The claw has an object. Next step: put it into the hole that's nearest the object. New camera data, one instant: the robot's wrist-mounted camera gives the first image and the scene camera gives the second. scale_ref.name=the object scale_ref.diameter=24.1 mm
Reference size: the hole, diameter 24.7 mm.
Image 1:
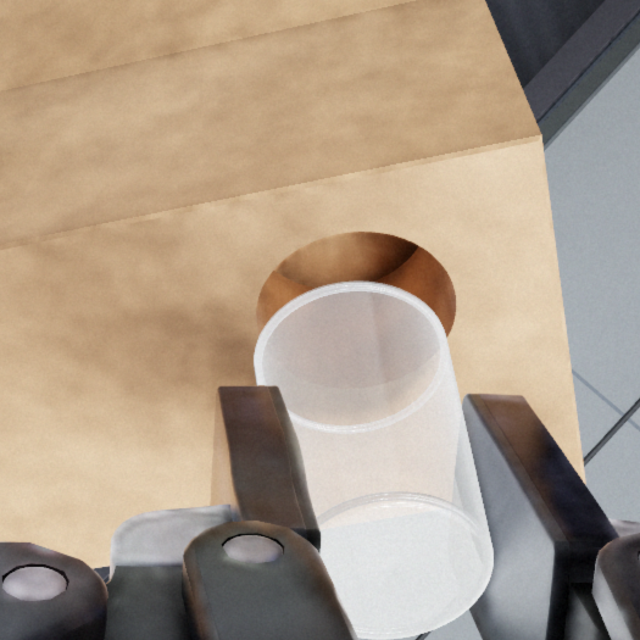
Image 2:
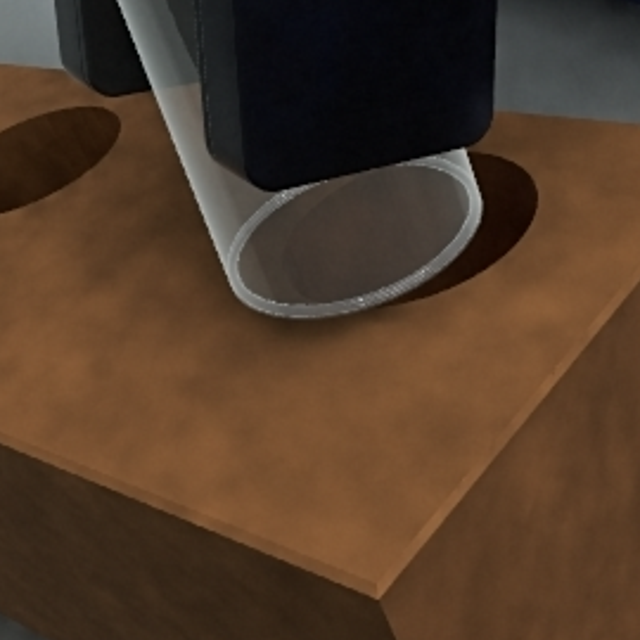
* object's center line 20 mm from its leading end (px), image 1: [372, 474]
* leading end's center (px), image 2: [353, 235]
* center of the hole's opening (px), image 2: [407, 225]
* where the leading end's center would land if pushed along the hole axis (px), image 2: [360, 254]
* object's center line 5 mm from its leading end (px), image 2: [337, 189]
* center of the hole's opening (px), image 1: [355, 313]
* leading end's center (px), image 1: [350, 357]
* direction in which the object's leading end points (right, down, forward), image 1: [-0.01, -0.53, 0.85]
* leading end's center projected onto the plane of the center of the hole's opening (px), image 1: [348, 346]
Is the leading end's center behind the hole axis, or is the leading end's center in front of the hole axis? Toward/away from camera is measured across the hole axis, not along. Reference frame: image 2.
in front
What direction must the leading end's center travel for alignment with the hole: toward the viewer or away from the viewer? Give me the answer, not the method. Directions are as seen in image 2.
away
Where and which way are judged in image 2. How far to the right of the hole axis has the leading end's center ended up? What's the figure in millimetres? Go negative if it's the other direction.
-5.0
